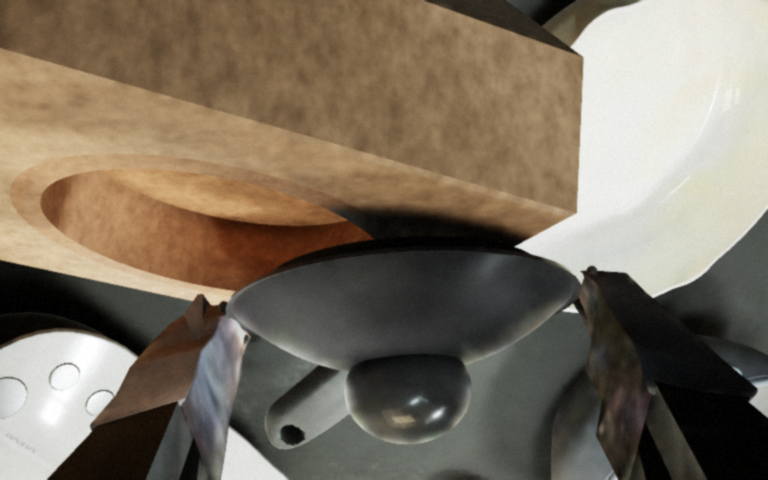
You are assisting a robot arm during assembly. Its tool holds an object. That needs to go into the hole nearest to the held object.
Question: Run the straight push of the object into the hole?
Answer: No. Swing the object's rear end 10° left, pivoting on its leading end. Move the object 33 mm left and 11 mm farther from the camera. Then slide it straight in.
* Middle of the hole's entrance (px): [217, 242]
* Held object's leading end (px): [401, 283]
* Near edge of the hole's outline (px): [207, 175]
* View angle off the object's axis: 73°
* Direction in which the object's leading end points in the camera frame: [-0.06, -0.94, 0.34]
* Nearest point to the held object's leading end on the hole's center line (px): [211, 272]
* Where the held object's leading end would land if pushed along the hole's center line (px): [405, 252]
